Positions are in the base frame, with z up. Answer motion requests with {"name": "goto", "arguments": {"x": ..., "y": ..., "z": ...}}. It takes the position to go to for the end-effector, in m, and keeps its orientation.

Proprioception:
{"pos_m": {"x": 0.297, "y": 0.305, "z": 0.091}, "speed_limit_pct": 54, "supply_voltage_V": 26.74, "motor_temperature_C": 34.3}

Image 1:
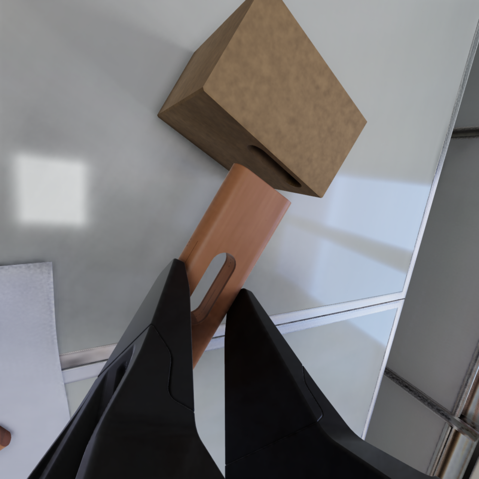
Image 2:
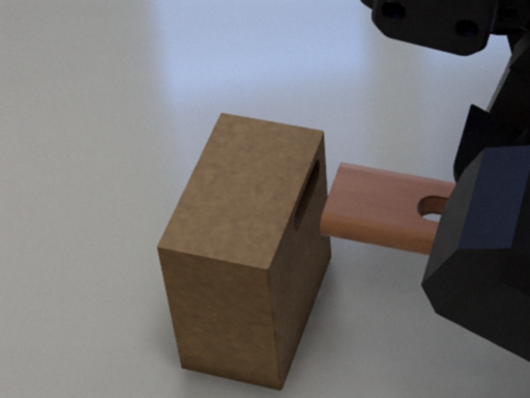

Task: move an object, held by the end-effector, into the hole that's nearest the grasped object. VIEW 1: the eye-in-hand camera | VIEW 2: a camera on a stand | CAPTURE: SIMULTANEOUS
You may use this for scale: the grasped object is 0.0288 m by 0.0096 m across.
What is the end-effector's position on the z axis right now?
0.091
